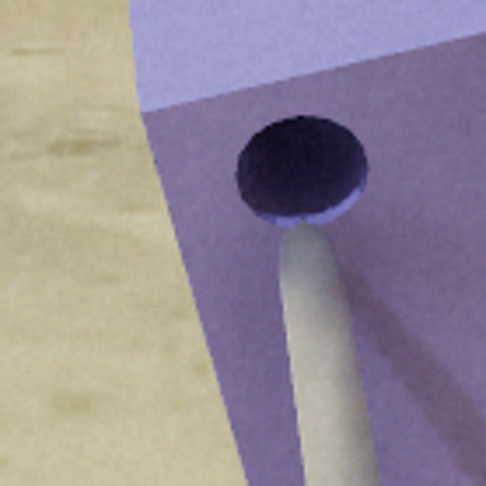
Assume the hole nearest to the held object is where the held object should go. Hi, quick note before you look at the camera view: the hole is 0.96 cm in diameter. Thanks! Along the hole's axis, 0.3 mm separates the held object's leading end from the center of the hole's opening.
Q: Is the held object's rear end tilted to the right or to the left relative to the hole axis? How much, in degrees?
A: Left, 0.1°

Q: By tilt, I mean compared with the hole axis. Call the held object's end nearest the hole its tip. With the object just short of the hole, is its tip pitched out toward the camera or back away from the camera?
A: Back away from the camera

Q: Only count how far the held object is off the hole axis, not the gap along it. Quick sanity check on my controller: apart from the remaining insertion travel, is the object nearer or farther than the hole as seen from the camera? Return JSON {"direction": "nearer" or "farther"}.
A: {"direction": "farther"}

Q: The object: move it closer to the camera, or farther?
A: Closer
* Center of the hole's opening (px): (302, 172)
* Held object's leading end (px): (303, 227)
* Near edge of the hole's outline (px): (292, 116)
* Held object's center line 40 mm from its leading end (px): (340, 466)
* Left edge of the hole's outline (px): (235, 183)
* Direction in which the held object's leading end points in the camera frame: [0.03, -0.37, 0.93]
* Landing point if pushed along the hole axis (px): (303, 225)
